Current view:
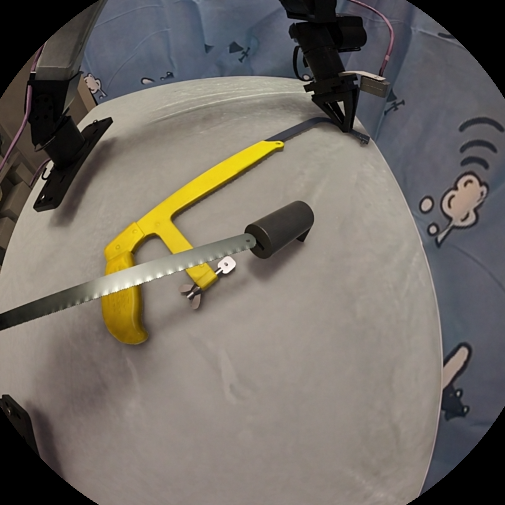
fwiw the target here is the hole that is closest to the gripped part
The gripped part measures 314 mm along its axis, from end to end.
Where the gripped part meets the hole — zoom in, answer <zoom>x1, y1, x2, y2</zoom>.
<zoom>190, 190, 290, 290</zoom>
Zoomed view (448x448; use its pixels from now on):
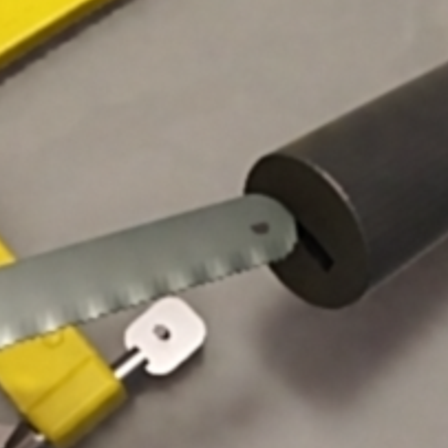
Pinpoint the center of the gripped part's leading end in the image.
x=292, y=218
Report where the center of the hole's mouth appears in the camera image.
x=301, y=234
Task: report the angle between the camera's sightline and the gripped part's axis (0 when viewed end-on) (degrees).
60°
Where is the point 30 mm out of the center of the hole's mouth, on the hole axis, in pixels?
x=157, y=323
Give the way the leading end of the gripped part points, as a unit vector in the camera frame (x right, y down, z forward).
[0.84, -0.28, 0.46]
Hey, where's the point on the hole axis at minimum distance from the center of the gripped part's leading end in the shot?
x=278, y=248
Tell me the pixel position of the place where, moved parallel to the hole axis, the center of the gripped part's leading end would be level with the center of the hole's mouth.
x=317, y=203
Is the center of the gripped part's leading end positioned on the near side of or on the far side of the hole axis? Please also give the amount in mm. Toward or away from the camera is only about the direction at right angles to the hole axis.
Near side, 7.6 mm
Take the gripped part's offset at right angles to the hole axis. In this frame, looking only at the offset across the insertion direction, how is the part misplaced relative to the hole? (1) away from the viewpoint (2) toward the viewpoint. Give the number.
2
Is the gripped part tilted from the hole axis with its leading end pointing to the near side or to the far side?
Near side
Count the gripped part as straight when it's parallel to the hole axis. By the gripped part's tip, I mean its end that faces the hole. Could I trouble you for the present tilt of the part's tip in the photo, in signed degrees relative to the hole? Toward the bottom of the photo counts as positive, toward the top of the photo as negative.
+13°
